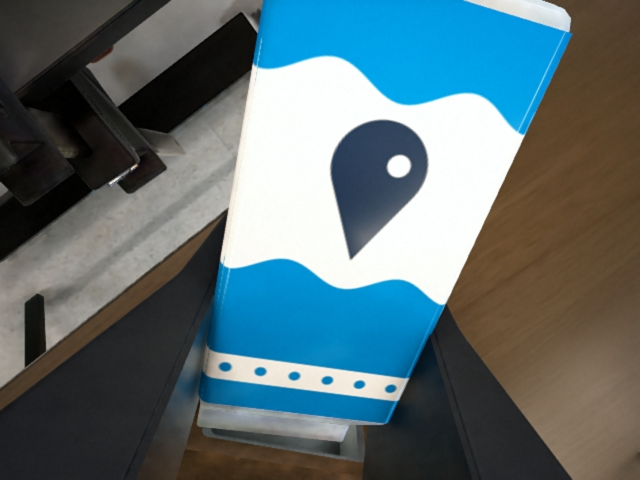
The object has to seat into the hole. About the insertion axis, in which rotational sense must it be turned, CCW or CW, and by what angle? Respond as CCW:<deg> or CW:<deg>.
CW:3.5
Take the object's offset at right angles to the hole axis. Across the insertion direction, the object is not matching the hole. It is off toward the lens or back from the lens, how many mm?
Toward the lens, 7 mm.
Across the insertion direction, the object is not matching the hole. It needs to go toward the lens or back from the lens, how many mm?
Back from the lens, 7 mm.
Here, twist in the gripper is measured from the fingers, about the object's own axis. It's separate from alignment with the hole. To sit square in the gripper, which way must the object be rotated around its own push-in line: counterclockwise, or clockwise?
It must be rotated clockwise, by 4.7 degrees.
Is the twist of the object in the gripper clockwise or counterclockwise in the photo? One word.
counterclockwise
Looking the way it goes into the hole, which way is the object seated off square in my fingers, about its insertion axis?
Counterclockwise
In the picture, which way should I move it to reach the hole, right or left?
right
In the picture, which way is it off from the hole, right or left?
left
